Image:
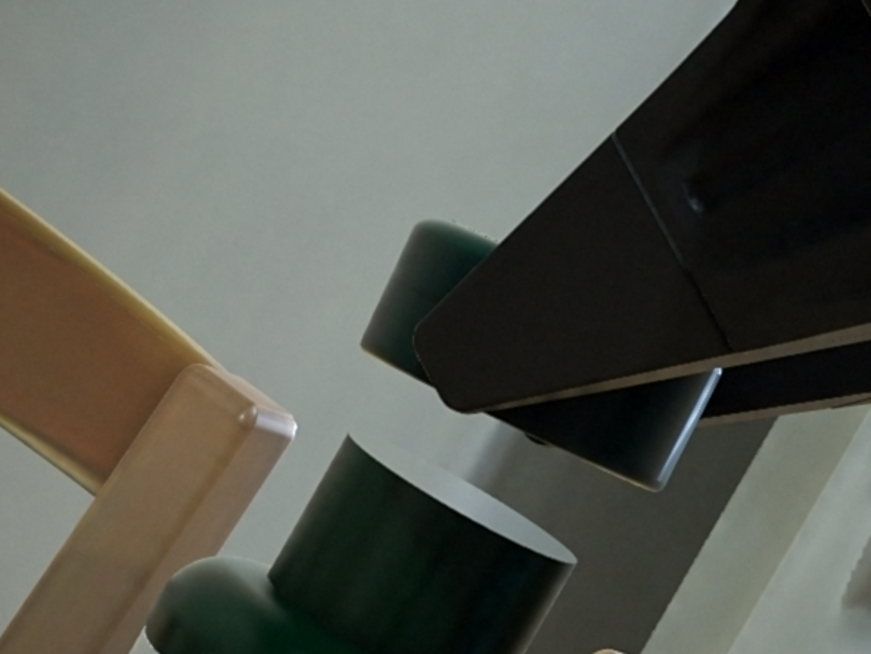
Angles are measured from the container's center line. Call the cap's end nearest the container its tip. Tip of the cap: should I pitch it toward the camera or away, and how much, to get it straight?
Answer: Away, 4°

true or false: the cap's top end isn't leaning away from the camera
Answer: false

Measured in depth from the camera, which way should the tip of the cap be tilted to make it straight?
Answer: Away from the camera

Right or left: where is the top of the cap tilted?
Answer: left

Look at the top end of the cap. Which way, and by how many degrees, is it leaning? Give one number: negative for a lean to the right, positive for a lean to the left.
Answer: +4°

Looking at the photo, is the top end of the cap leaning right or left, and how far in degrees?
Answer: Left, 4°
